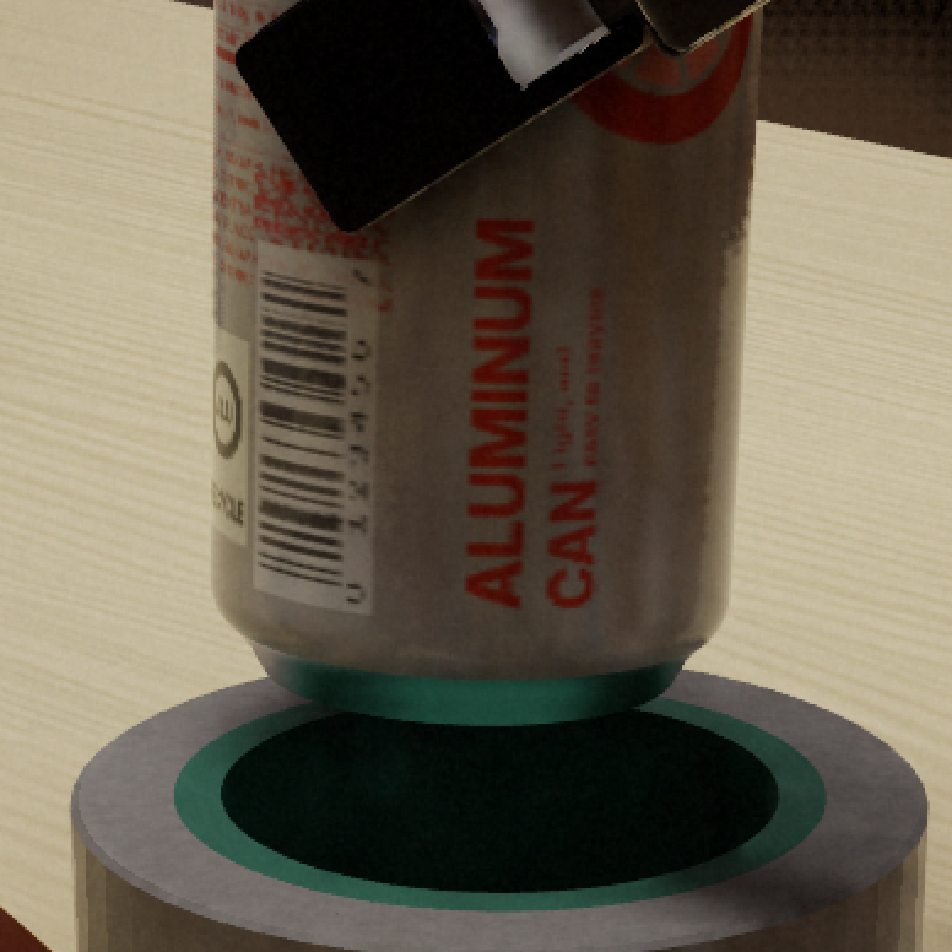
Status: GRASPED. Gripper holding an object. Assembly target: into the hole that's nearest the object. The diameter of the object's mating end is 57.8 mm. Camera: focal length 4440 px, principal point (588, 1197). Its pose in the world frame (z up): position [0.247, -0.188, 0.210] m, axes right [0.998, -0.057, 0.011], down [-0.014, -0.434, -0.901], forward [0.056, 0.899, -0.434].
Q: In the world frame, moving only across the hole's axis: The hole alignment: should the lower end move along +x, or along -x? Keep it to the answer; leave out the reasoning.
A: +x
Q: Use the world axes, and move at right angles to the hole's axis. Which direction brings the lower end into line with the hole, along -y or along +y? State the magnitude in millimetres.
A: -y, 17.0 mm
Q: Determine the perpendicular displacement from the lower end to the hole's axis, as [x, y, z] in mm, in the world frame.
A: [3.0, -17.0, 0.0]
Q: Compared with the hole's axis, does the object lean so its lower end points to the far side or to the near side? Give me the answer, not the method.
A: Near side
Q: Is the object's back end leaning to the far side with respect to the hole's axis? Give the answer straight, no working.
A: Yes
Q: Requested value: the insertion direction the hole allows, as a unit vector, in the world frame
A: [0.00, 0.00, -1.00]
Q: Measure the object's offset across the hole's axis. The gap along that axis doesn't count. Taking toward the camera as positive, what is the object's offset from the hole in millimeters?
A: -16.9 mm
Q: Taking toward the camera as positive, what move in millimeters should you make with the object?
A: 16.9 mm
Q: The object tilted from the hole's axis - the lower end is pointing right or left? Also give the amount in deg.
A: Left, 1.9°
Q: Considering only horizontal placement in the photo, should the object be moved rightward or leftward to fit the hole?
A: It should be moved rightward.
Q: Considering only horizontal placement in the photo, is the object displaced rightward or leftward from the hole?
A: It's displaced leftward.
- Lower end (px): (467, 670)
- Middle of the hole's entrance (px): (500, 789)
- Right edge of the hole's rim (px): (778, 790)
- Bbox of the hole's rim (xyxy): [220, 696, 777, 892]
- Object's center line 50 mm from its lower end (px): (483, 218)
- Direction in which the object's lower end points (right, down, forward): [-0.04, 0.93, 0.38]
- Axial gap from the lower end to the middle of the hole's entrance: 7.8 mm
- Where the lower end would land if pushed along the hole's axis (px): (467, 736)
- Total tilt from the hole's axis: 4.0°
